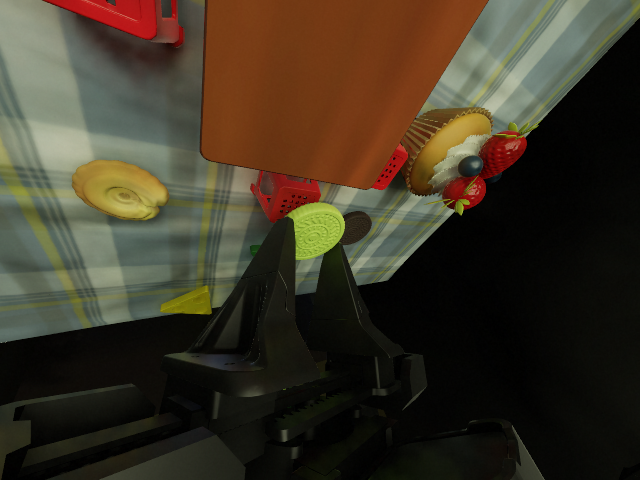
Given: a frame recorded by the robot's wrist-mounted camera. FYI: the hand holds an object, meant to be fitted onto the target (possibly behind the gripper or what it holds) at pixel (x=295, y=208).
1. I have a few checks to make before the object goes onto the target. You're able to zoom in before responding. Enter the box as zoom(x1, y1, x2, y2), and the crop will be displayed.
zoom(260, 150, 370, 260)
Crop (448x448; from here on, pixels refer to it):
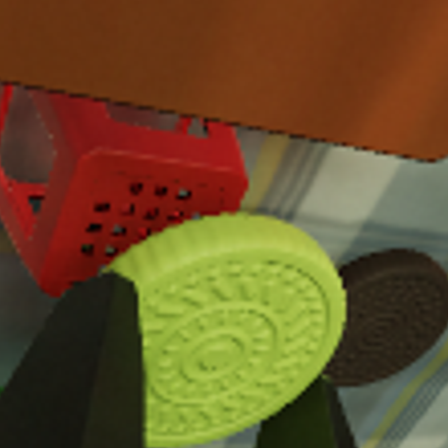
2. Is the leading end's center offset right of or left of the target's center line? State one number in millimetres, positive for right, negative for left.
2.5
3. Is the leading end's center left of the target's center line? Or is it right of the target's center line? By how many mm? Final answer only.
2.5 mm right
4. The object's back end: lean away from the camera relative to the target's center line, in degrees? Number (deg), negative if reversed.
1
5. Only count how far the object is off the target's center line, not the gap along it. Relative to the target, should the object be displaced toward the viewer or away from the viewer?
Toward the viewer
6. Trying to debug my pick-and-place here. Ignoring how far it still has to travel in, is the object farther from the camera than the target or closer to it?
Farther
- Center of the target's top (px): [144, 236]
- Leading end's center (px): [199, 324]
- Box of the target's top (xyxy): [31, 143, 259, 309]
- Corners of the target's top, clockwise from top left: [80, 143], [259, 172], [193, 309], [31, 298]
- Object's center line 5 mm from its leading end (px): [210, 347]
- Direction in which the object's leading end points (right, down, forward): [-0.35, -0.73, 0.59]
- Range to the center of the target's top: 13.7 cm
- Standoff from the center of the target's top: 11.8 mm
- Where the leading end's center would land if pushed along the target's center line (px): [178, 274]
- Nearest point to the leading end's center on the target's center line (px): [165, 287]
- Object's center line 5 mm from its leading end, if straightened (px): [210, 347]
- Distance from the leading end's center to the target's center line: 11.0 mm
